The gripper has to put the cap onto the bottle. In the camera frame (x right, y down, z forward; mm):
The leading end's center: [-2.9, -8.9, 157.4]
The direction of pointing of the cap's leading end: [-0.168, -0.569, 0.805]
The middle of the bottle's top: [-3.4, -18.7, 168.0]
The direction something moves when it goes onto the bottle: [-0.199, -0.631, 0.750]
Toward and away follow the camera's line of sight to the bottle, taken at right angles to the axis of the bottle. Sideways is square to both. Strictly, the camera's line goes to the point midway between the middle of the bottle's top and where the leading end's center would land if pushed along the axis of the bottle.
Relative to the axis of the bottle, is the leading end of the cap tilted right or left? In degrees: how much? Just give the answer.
1° right

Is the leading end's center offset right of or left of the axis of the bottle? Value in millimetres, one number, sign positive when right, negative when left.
-3

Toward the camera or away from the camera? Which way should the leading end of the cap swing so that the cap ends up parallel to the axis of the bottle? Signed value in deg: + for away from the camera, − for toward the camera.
-5

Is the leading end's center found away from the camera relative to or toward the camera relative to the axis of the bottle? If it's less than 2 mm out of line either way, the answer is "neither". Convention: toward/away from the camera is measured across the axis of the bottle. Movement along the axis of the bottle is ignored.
neither
